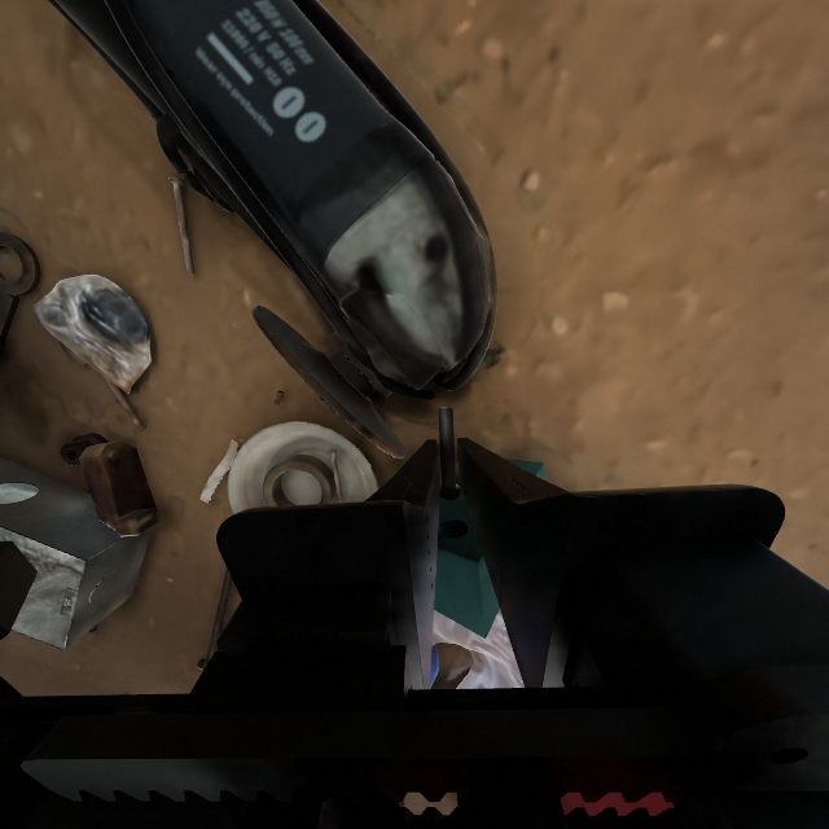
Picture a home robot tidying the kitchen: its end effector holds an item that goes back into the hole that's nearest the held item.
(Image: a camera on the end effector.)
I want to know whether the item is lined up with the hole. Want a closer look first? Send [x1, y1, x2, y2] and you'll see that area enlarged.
[400, 390, 560, 550]
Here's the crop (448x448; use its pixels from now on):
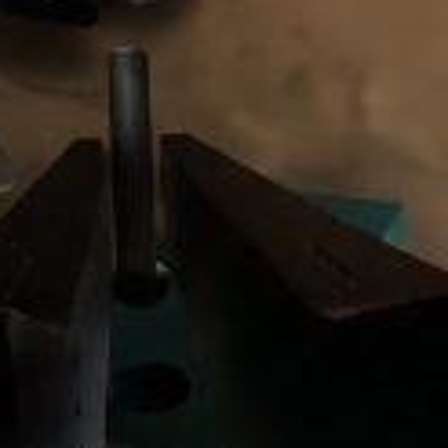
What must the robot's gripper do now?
Tilt the item's rear end 4 deg left, pivoting on its leading end. Then slide it straight in.
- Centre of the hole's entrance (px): (149,386)
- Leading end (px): (138,299)
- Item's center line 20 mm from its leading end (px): (133,175)
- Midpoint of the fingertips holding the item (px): (125,170)
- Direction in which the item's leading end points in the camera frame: [0.06, 0.98, 0.20]
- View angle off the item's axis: 61 deg
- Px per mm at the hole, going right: 6.5
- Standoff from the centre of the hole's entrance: 15 mm
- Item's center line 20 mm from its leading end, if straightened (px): (124,175)
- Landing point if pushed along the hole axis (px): (148,385)
